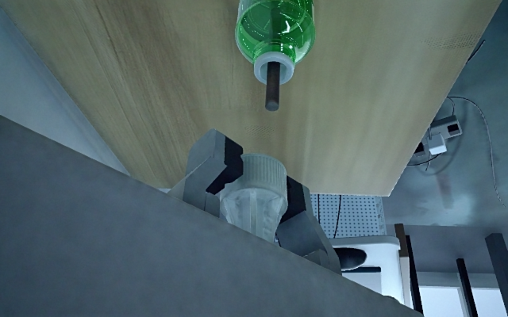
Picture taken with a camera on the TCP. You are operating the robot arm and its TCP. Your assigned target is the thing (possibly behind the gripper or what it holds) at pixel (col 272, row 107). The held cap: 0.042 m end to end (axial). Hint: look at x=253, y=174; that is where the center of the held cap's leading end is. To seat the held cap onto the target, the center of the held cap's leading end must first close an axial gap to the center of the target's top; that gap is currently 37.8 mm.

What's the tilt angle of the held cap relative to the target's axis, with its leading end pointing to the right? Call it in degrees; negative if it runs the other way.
-4

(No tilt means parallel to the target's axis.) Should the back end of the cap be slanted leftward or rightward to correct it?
It should be slanted leftward.
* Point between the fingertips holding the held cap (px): x=252, y=164

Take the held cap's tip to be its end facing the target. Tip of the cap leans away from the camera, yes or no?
Yes

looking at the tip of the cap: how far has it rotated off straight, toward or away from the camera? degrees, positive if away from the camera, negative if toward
+10°
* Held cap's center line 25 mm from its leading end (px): x=253, y=224
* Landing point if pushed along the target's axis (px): x=257, y=107
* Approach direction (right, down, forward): [0.06, -0.85, 0.53]
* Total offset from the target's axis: 7.0 mm
